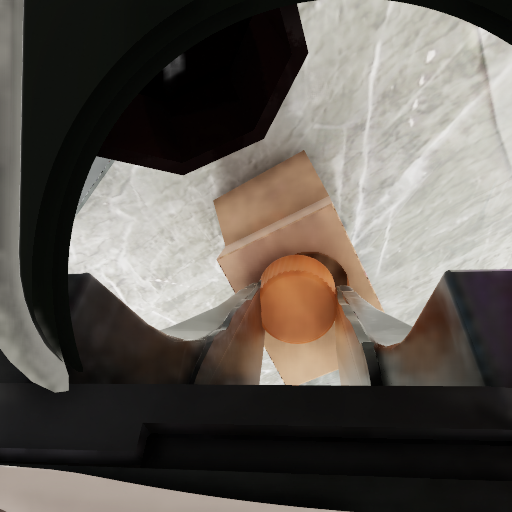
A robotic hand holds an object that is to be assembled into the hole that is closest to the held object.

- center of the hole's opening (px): (309,289)
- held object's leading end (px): (296,290)
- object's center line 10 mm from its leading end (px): (296,302)
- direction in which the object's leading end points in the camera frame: [0.10, -0.33, 0.94]
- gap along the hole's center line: 1.6 mm
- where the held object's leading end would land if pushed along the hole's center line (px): (296,289)

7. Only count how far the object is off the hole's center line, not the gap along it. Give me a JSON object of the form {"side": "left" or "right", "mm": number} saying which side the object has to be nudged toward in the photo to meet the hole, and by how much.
{"side": "right", "mm": 4.8}

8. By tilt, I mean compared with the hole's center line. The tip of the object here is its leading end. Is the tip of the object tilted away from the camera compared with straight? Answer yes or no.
no

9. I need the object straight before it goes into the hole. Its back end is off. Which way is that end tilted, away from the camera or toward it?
Away from the camera.
